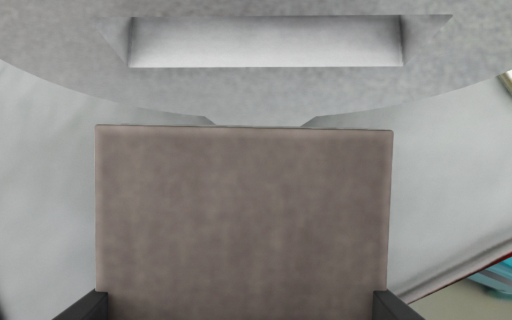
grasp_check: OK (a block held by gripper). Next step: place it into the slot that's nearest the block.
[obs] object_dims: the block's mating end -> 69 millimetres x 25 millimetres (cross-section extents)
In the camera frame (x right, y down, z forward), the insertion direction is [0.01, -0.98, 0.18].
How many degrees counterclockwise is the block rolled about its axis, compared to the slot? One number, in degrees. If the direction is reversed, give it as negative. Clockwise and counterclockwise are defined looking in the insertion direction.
-1

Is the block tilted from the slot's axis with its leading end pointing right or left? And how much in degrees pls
right, 1 degree

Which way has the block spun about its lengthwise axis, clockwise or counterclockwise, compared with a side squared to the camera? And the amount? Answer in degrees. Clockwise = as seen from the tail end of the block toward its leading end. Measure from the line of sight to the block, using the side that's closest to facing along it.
counterclockwise, 1 degree

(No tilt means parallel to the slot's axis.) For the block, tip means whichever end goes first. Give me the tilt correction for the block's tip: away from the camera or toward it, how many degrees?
Away from the camera, 14°

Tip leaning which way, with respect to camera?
Toward the camera.

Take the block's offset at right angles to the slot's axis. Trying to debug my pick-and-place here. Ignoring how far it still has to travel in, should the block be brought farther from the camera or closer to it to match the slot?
Closer

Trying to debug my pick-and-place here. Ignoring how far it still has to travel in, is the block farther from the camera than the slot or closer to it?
Farther
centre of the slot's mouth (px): (266, 45)
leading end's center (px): (243, 126)
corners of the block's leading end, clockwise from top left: (93, 124), (126, 123), (363, 127), (395, 130)
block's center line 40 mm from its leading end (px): (240, 276)
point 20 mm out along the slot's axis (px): (266, 133)
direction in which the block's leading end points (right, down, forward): [0.02, -1.00, -0.07]
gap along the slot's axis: 1.4 cm
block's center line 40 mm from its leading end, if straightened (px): (242, 287)
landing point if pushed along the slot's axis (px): (243, 73)
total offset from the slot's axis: 1.8 cm
